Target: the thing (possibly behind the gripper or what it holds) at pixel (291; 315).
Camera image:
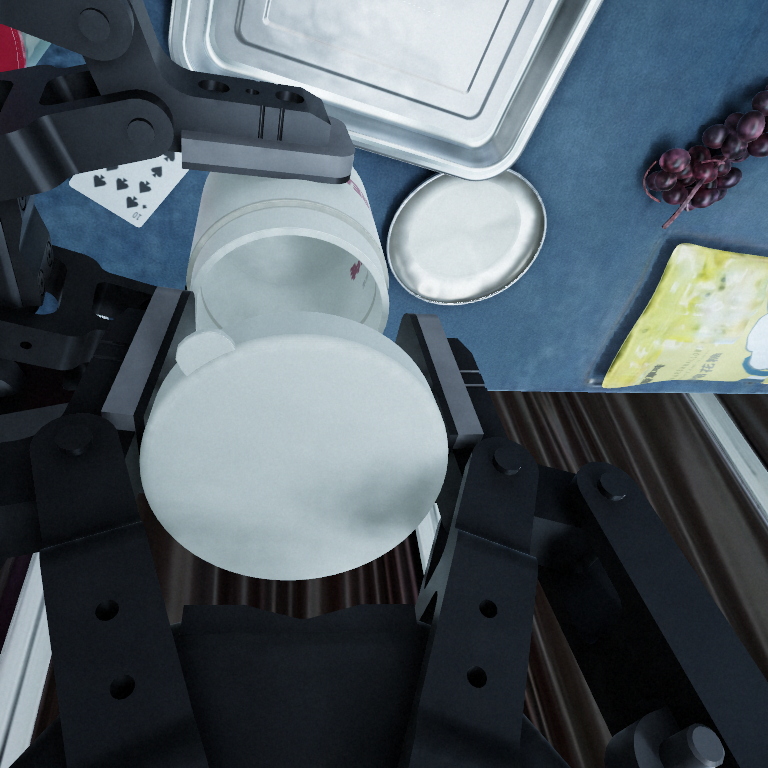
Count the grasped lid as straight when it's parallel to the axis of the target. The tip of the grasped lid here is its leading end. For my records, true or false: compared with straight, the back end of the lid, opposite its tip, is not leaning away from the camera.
True
